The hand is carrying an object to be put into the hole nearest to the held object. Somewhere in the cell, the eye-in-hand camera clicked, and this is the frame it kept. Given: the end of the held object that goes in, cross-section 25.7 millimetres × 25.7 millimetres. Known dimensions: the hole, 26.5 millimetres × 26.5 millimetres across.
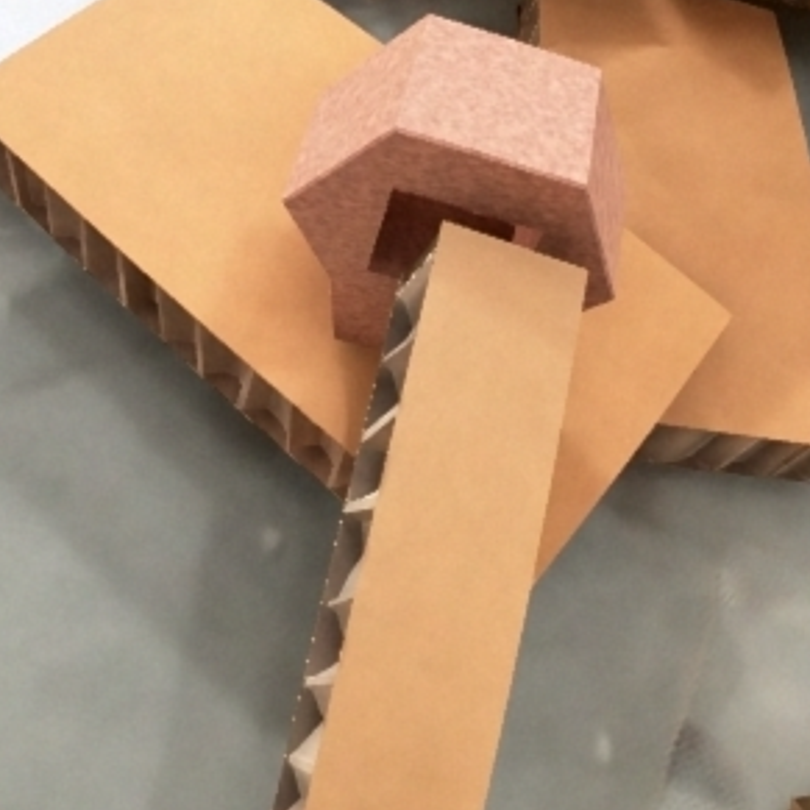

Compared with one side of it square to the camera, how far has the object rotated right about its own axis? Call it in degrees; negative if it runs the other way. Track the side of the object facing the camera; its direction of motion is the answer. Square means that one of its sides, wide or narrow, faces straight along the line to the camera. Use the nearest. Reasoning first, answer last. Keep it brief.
Across its leading end, its midline runs from [420, 249] to [557, 294]
Square to the camera, that would run from [417, 257] to [562, 287]
So it's rolled about 15° right
So: 15

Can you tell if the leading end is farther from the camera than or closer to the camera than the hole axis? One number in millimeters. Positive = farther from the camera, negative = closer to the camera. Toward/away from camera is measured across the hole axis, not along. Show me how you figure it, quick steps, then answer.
Leading end at [490, 272], hole at [450, 252]
Gap along the axis ≈ 4.1 mm
Pushed straight in, it lands at [493, 253]
Its miss has a component of 7.4 px closer to the camera
Scale that way ≈ 3.31 px/mm
Offset = 7.4 / 3.31 = 2.2 mm
So: -2.2

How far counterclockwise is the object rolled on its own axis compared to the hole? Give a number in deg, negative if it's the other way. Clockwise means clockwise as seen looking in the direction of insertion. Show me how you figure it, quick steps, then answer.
Across its leading end, its midline runs from [420, 249] to [557, 294]
Matched to the hole, that would run from [419, 252] to [560, 292]
So it's rolled about 6° clockwise
So: -6

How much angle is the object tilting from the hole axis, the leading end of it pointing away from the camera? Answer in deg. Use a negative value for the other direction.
-10

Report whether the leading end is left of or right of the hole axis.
right

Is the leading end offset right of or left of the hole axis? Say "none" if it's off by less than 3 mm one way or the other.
right

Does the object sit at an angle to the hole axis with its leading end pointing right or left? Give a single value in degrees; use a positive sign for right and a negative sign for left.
1
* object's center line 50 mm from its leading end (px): [429, 555]
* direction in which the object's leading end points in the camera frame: [0.21, -0.92, 0.32]
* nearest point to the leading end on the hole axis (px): [446, 270]
